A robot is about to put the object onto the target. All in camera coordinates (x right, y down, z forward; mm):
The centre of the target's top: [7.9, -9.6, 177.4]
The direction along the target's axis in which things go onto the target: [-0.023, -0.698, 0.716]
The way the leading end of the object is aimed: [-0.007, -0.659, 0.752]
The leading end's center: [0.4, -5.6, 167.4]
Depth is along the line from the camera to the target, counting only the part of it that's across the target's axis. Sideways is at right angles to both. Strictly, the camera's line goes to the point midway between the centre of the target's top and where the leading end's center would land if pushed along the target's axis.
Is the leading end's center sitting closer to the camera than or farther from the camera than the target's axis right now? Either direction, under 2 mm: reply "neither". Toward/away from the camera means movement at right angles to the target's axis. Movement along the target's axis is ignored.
Closer
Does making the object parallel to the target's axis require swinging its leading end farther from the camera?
No
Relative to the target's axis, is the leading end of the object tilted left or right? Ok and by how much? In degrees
0.7° right
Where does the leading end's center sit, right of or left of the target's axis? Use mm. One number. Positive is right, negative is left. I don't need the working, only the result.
-7.4
